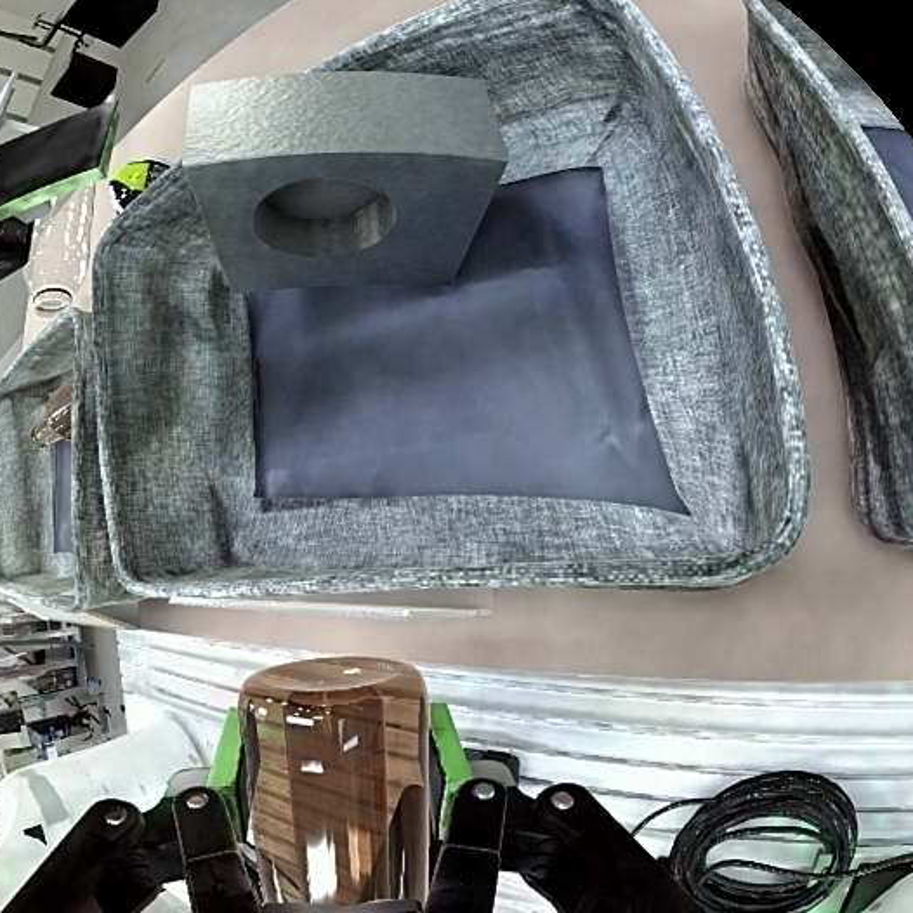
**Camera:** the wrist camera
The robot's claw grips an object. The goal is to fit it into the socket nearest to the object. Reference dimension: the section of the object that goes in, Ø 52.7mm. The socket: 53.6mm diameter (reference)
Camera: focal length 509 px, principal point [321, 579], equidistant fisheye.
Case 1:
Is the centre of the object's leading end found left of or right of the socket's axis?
Left
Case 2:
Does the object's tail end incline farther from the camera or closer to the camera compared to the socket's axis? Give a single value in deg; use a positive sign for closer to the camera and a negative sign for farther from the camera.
1
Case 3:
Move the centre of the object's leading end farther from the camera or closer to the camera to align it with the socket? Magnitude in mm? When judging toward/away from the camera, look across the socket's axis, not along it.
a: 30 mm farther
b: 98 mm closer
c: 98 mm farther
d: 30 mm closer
a
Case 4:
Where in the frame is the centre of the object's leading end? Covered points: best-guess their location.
[330, 671]
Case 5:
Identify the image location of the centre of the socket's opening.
[324, 220]
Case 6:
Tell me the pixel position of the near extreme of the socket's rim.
[322, 176]
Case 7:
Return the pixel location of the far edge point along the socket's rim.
[325, 257]
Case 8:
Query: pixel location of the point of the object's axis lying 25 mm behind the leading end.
[336, 756]
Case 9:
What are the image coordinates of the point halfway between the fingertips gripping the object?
[336, 727]
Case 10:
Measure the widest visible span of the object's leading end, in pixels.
176
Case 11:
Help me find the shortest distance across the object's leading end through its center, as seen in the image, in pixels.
39
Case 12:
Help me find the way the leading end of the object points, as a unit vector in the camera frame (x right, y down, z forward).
[-0.07, -1.00, -0.04]
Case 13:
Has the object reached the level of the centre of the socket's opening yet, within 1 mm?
No
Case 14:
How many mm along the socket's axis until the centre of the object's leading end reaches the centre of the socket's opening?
157 mm
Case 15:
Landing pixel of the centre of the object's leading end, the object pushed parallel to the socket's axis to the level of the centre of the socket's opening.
[302, 171]
